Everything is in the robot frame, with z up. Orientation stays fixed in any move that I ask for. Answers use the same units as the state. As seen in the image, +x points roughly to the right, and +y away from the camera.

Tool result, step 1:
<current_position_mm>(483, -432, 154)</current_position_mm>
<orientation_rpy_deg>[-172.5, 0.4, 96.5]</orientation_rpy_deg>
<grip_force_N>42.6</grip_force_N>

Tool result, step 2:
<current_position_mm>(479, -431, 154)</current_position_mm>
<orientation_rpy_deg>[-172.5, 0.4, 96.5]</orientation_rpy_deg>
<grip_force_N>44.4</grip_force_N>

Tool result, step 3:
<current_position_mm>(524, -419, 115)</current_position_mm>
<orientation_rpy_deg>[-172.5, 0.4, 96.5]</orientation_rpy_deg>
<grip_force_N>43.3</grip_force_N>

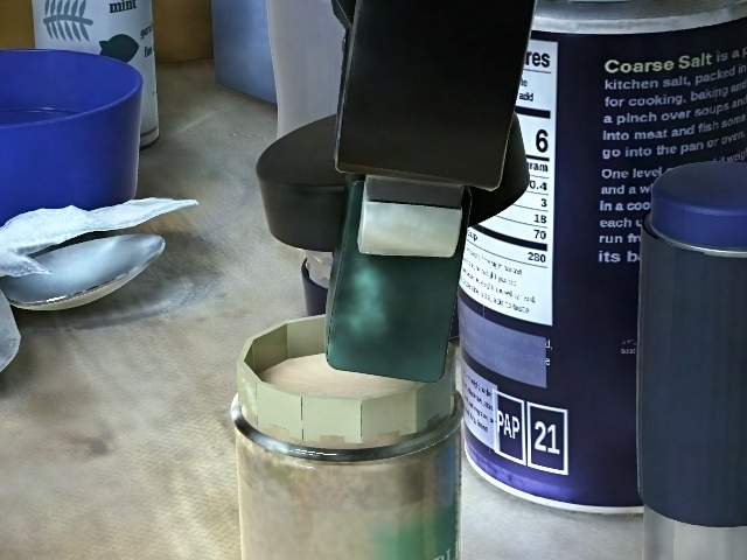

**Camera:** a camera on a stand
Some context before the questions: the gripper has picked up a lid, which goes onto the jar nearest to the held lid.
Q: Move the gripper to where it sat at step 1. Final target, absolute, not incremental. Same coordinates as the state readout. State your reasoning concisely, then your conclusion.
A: Now at (524, -419, 115)
Move by (-41, -13, 39)
x: 524 - 41 = 483
y: -419 - 13 = -432
z: 115 + 39 = 154
=> (483, -432, 154)
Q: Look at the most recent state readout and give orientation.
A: [-172.5, 0.4, 96.5]
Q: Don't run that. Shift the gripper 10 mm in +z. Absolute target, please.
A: (524, -419, 125)
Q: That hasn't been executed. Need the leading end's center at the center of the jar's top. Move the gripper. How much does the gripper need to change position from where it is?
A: (-12, 13, -37)
